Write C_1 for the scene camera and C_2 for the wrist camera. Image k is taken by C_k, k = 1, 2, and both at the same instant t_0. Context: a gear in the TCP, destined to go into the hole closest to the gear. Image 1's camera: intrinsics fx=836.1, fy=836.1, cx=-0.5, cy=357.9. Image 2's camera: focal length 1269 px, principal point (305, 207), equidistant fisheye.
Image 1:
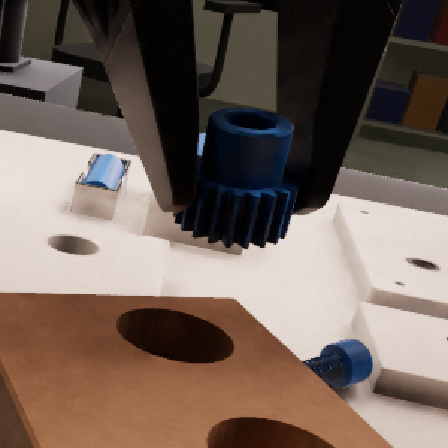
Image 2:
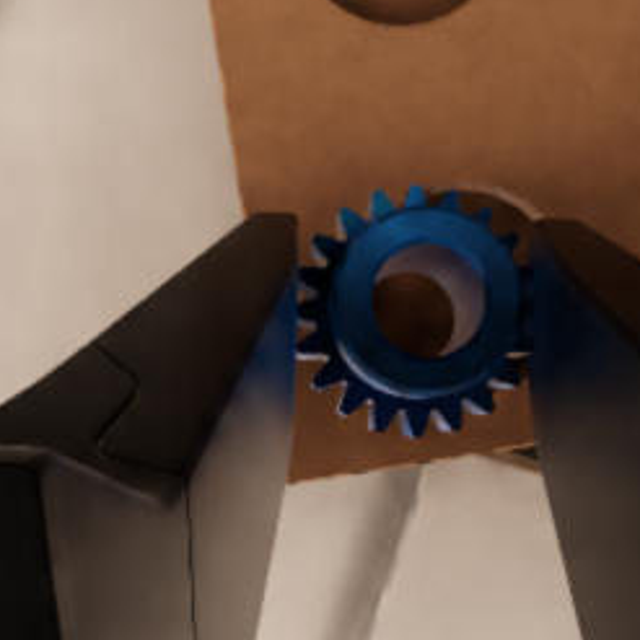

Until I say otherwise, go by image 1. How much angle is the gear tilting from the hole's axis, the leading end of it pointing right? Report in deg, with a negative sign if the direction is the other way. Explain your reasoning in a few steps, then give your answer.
Leading end at (229, 223)
20 mm back along its center line: (251, 123)
If it were straight, that would be at (257, 120)
The difference has a component of 5.9 px left
At about 5.59 px/mm, that's 5.9 / 5.59 = 1.1 mm
Its tail end leans asin(1.1 / 20) = 3° that way, so its leading end points right
Final answer: 3
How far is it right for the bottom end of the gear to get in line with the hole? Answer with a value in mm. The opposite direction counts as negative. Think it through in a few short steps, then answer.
Leading end at (229, 223), hole at (174, 334)
Gap along the axis ≈ 23.9 mm
Pushed straight in, it lands at (199, 330)
Its miss has a component of 23.2 px right
Scale that way ≈ 4.91 px/mm
Offset = 23.2 / 4.91 = 4.7 mm
Final answer: -4.7
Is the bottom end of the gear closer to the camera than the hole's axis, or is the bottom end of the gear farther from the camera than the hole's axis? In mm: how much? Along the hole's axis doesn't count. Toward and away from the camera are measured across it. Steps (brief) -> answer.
Leading end at (229, 223), hole at (174, 334)
Gap along the axis ≈ 23.9 mm
Pushed straight in, it lands at (199, 330)
Its miss has a component of 9.2 px farther from the camera
Scale that way ≈ 1.97 px/mm
Offset = 9.2 / 1.97 = 4.7 mm
Final answer: 4.7 mm farther
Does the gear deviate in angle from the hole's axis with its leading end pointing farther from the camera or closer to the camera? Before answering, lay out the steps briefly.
Leading end at (229, 223)
20 mm back along its center line: (251, 123)
If it were straight, that would be at (257, 120)
The difference has a component of 2.6 px closer to the camera
At about 1.0 px/mm, that's 2.6 / 1.0 = 2.6 mm
Its tail end leans asin(2.6 / 20) = 7° that way, so its leading end points farther from the camera
Final answer: farther
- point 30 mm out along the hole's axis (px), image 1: (211, 193)
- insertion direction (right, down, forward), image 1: [-0.13, 0.87, 0.47]
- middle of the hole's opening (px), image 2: (464, 289)
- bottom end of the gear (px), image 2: (407, 319)
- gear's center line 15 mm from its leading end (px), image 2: (422, 305)
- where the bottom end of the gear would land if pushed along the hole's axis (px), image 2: (411, 313)
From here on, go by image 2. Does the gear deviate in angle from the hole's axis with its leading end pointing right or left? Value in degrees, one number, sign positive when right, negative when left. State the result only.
-6
